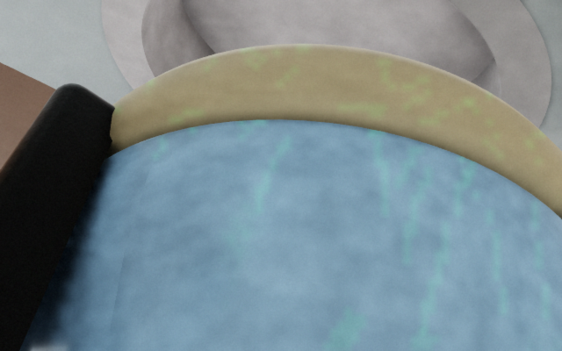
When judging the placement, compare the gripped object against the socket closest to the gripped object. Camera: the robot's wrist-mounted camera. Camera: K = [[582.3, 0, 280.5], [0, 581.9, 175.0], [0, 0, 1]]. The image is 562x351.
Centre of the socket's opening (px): x=312, y=90
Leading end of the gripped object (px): x=319, y=243
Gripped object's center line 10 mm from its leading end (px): x=311, y=309
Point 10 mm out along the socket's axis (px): x=300, y=134
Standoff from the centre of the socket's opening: 36 mm
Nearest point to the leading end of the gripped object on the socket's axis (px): x=262, y=270
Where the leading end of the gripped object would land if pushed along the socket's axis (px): x=368, y=36

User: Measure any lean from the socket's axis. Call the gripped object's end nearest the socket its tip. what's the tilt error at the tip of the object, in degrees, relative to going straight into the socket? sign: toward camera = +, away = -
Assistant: -16°

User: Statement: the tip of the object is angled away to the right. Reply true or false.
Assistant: false

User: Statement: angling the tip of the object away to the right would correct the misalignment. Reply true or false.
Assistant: true

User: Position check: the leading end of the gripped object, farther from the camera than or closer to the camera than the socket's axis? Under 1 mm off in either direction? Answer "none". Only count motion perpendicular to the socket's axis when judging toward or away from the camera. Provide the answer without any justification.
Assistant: Closer

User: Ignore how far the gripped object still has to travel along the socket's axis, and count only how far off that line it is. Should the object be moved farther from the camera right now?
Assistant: Yes
